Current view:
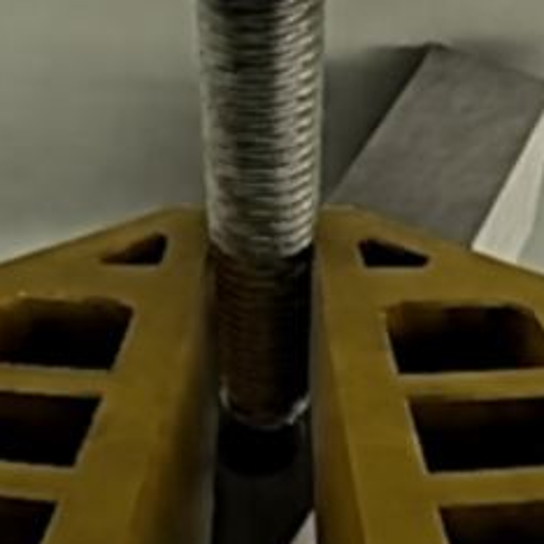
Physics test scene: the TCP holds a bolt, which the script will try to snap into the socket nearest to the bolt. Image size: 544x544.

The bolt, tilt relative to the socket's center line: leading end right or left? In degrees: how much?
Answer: 5° left
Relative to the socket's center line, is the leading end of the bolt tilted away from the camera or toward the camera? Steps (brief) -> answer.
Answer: If it were straight, the bolt would be seen about 27° from end-on
It's seen about 34° from end-on
Its tail end leans 34 - 27 = 7° away from the camera, so its leading end points toward the camera
=> toward
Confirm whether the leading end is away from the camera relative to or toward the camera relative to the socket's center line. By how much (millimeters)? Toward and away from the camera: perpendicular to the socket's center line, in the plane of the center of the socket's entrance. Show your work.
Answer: Leading end at (266, 397), socket at (255, 432)
Gap along the axis ≈ 4.6 mm
Pushed straight in, it lands at (269, 415)
Its miss has a component of 14.3 px away from the camera
Scale that way ≈ 8.16 px/mm
Offset = 14.3 / 8.16 = 1.8 mm
=> 1.8 mm away
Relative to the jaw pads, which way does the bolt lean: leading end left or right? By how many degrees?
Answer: 0°
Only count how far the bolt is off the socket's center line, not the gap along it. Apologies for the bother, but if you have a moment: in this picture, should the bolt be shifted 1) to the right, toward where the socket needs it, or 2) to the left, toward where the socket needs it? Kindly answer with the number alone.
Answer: 2
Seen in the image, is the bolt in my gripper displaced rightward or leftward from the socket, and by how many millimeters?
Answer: Rightward, 1.8 mm
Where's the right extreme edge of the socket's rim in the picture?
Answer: (303, 423)
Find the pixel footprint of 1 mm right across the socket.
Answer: 9.4
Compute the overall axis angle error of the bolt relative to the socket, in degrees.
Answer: 9
